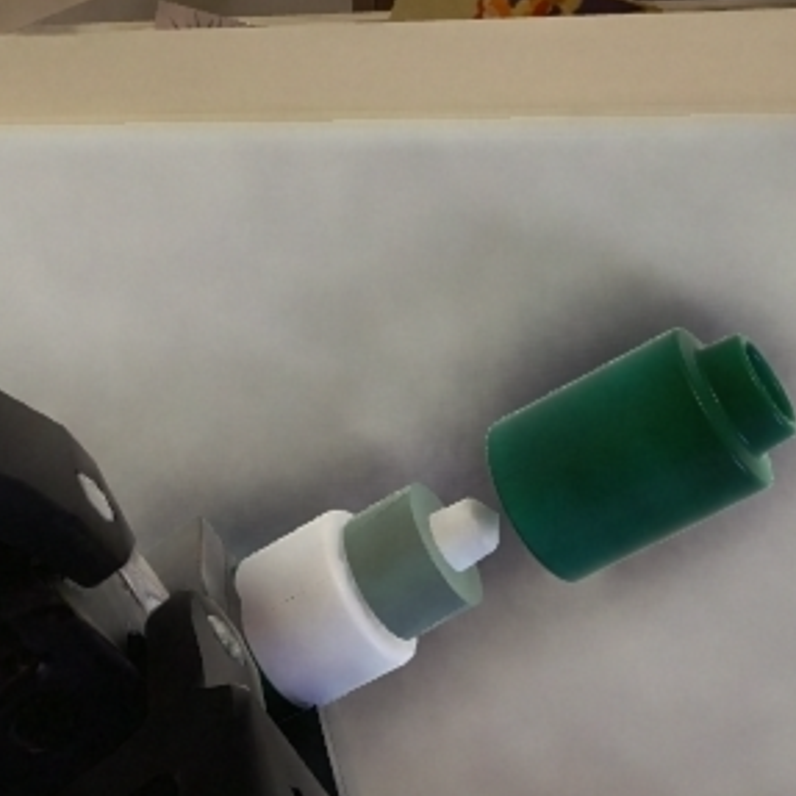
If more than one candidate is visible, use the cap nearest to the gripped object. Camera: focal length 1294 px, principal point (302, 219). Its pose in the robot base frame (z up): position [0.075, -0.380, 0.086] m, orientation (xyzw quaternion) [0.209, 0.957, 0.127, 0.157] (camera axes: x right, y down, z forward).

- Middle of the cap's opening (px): (534, 502)
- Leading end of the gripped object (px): (499, 514)
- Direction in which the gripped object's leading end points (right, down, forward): [0.81, -0.52, -0.26]
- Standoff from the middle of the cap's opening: 3.3 mm
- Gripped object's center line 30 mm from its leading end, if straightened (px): (284, 623)
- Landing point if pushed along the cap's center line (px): (525, 500)
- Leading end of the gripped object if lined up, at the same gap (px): (508, 515)
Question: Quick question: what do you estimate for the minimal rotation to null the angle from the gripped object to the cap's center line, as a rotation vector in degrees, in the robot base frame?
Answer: [-1, 7, 2]
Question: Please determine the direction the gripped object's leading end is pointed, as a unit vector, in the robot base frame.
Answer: [-0.98, -0.15, -0.12]
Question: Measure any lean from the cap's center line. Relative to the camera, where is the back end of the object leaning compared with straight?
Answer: Toward the camera
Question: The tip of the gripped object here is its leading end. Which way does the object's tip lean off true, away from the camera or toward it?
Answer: Away
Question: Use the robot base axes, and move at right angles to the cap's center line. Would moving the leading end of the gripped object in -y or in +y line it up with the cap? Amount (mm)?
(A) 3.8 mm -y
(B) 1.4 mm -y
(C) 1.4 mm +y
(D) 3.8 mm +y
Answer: C
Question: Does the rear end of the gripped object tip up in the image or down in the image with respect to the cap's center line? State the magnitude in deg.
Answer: Down, 1°
